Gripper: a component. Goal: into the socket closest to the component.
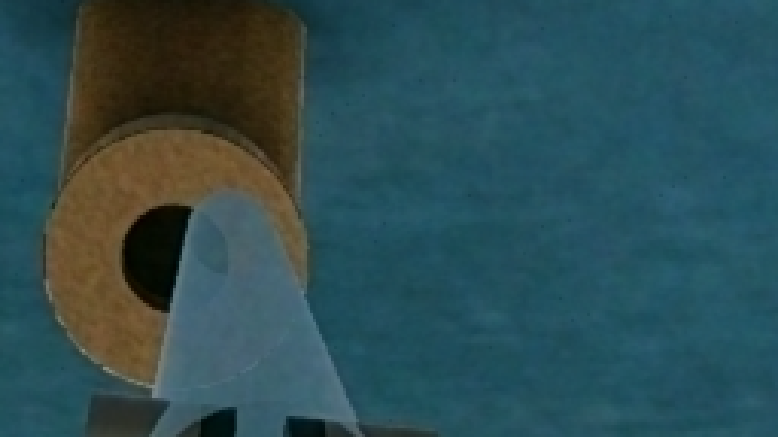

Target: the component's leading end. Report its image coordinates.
(230, 232)
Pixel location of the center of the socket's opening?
(174, 258)
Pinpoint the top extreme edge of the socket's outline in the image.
(174, 204)
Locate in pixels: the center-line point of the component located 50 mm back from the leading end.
(233, 265)
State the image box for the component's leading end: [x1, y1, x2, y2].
[187, 190, 273, 275]
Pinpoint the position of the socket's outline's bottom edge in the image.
(174, 313)
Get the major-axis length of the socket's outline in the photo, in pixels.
110 px
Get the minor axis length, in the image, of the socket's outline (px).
107 px
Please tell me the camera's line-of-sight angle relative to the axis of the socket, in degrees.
8°
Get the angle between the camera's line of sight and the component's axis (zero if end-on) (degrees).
4°
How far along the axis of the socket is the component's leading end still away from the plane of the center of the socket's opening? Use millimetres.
Can't tell exactly when looking along the axis: about 0 to 13 mm. A side view would help.
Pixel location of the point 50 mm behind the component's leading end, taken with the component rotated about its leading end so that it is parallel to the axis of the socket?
(242, 291)
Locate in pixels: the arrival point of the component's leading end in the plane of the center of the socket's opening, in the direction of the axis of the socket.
(229, 224)
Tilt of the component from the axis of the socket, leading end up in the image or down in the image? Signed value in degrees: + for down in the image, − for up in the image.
3
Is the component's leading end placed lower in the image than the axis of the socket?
No
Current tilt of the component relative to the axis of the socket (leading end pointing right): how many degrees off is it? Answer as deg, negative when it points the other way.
1
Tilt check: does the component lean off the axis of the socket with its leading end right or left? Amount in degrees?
Right, 1°
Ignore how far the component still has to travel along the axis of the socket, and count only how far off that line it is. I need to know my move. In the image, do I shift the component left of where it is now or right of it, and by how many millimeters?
Left of it, 7.2 mm
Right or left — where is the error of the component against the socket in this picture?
Right
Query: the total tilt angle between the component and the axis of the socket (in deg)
3°
